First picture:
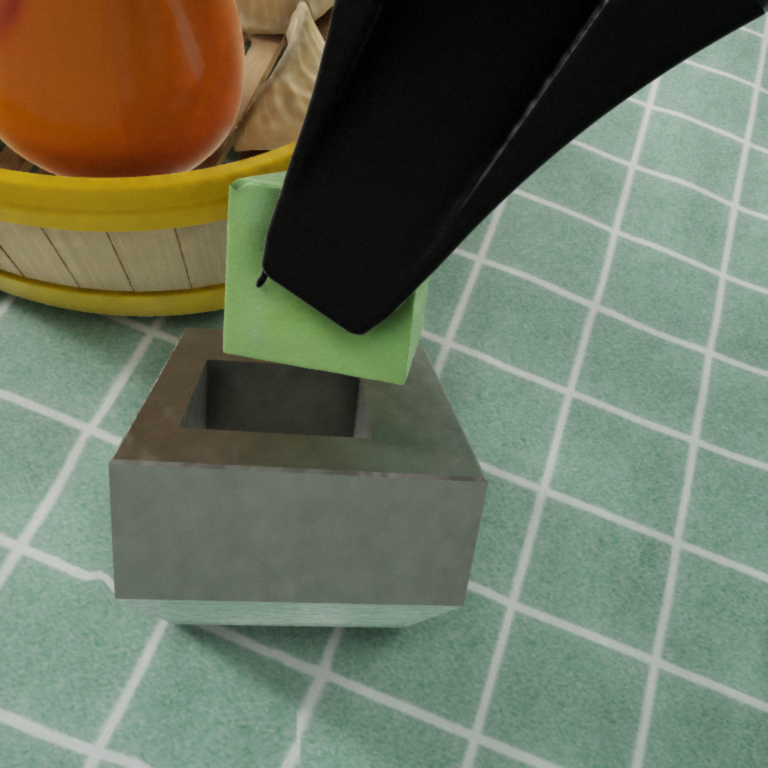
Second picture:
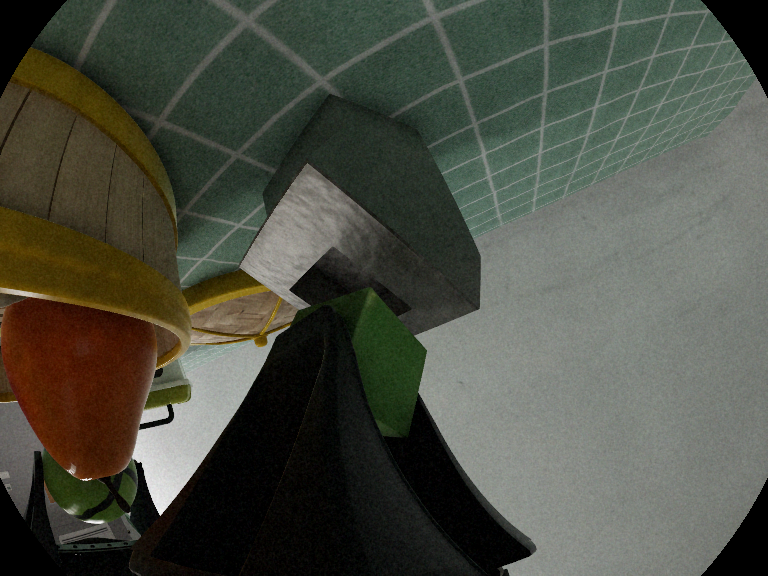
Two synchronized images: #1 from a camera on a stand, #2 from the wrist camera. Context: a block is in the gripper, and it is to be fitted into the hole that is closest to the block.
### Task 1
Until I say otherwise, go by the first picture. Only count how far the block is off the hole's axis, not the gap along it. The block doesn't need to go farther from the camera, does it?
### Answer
Yes, it does.

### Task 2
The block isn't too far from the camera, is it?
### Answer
No, it isn't.

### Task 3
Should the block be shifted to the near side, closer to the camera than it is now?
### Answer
No

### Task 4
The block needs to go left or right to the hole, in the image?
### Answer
Left

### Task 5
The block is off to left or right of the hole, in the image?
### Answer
Right

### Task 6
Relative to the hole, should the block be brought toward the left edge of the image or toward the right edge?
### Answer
It should be brought toward the left edge.
